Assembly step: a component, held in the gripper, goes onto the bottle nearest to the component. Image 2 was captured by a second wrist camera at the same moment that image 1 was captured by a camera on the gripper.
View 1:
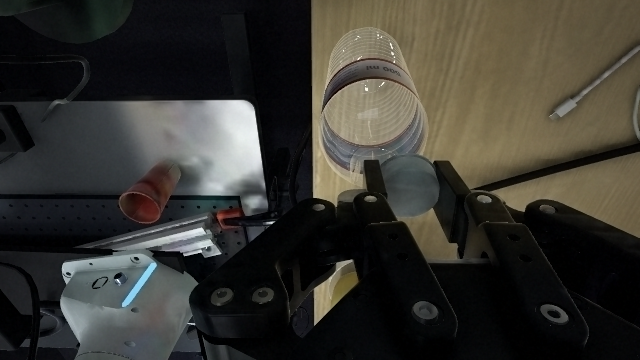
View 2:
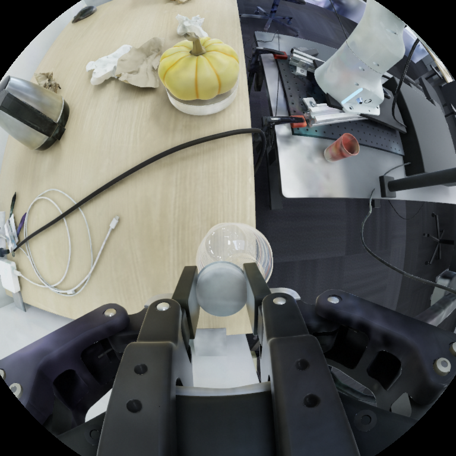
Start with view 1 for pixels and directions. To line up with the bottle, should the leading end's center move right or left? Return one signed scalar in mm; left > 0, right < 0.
13.0

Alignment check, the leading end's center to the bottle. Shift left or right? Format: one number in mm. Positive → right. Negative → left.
-13.0

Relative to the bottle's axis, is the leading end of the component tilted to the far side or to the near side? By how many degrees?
1° to the far side
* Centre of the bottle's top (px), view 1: x=376, y=180
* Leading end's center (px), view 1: x=405, y=179
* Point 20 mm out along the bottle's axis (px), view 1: x=379, y=206
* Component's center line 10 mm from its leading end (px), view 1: x=408, y=192
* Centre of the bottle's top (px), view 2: x=243, y=279
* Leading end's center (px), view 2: x=221, y=285
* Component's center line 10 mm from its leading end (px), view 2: x=222, y=292
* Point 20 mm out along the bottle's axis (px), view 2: x=250, y=291
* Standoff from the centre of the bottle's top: 2.5 mm
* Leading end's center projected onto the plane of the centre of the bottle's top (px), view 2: x=221, y=284
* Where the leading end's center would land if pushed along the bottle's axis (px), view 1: x=404, y=176
